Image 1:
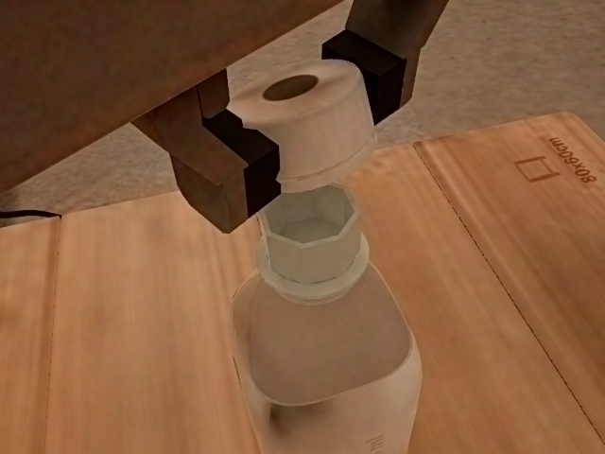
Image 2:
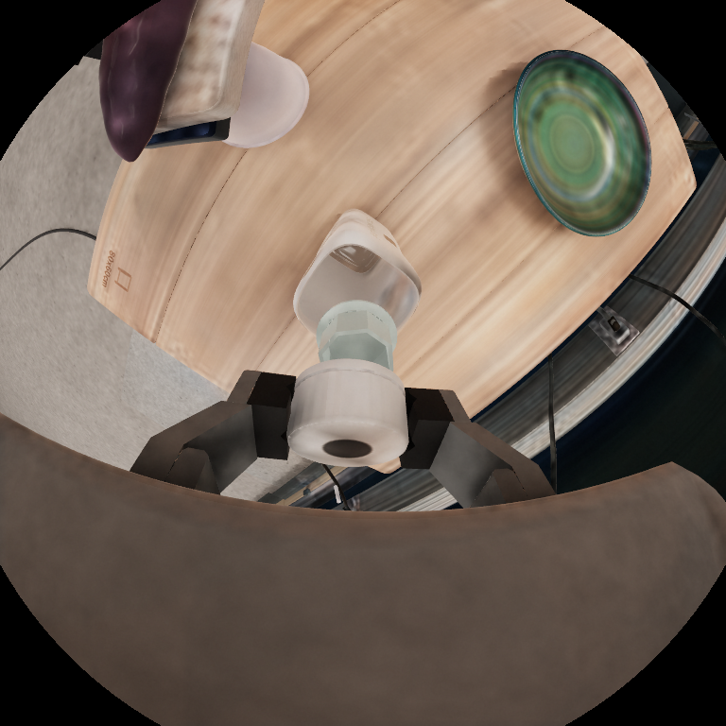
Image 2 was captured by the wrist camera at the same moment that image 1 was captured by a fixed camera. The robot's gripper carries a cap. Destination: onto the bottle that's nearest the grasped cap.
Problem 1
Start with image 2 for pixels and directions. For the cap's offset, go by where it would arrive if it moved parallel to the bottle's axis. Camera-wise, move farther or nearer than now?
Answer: Farther

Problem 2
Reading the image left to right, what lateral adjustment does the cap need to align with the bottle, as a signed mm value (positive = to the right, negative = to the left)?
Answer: +2 mm

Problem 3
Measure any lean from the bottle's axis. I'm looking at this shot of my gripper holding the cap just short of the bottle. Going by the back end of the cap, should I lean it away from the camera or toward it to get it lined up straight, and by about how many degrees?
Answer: Toward the camera, 16°

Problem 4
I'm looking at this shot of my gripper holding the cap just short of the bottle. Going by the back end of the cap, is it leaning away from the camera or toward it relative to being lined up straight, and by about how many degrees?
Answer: Away from the camera, 16°
